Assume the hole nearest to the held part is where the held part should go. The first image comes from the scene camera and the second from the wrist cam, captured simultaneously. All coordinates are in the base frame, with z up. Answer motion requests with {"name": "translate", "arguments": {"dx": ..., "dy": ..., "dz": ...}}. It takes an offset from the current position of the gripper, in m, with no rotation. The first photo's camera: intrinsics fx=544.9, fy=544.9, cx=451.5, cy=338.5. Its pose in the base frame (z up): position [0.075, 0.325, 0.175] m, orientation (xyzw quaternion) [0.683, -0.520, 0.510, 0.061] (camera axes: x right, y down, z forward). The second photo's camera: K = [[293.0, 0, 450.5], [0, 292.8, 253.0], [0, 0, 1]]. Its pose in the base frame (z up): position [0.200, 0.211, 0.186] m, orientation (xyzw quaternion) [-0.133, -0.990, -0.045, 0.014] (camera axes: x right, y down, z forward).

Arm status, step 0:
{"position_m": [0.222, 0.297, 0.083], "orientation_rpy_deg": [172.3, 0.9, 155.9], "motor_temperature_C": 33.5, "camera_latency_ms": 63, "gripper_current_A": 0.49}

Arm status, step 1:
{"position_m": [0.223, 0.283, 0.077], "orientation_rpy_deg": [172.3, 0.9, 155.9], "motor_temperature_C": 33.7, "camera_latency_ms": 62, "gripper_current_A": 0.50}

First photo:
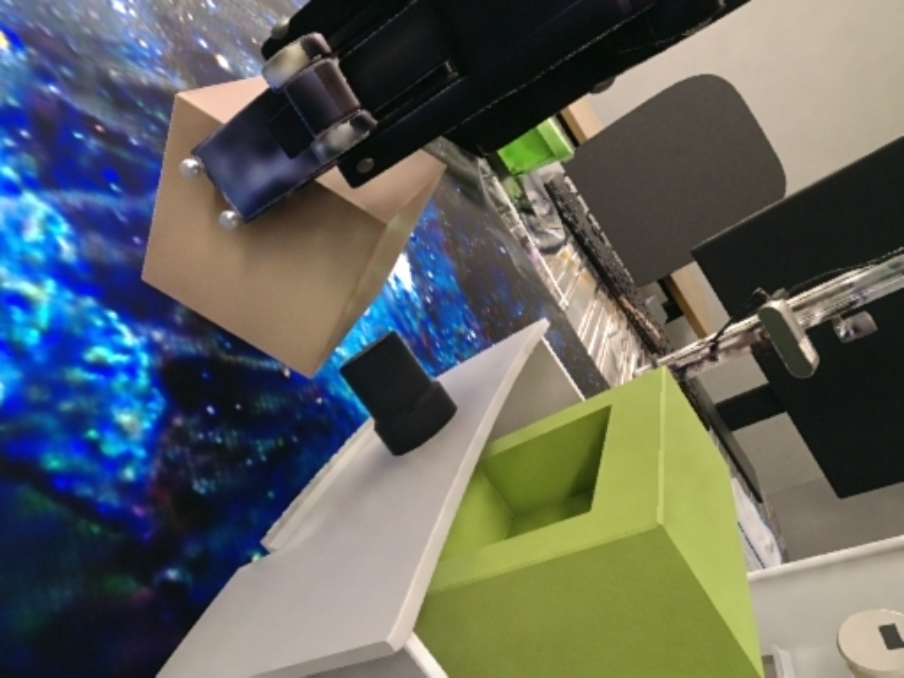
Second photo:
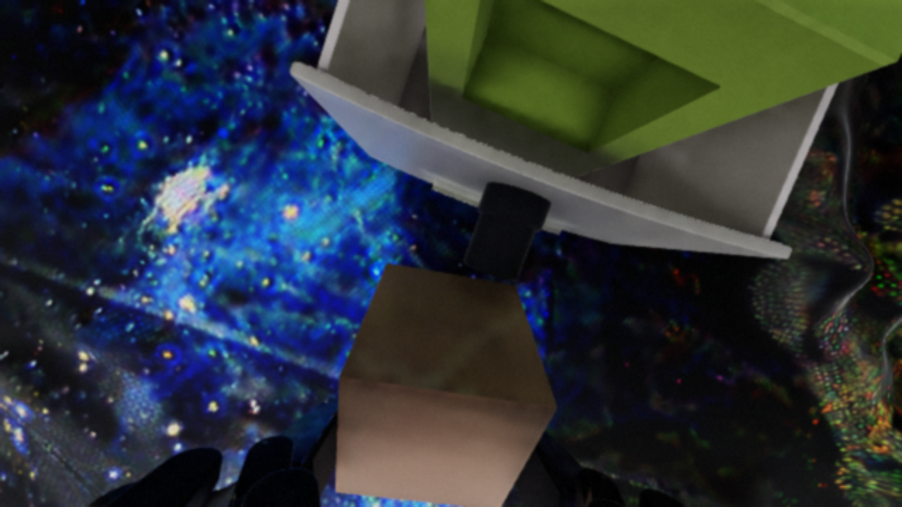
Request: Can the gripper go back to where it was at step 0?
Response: {"name": "translate", "arguments": {"dx": -0.001, "dy": 0.014, "dz": 0.006}}
